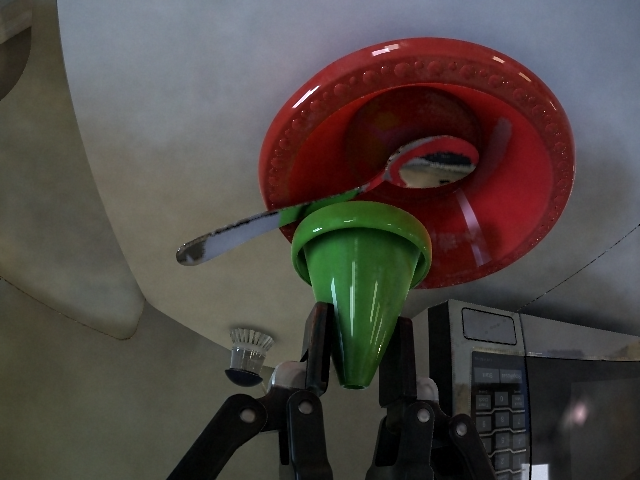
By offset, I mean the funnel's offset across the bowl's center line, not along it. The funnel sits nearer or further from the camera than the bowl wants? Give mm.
Further, 22.8 mm.
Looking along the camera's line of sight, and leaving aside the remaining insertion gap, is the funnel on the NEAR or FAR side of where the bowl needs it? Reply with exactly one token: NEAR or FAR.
FAR
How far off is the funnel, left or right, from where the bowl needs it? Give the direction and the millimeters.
29.7 mm left
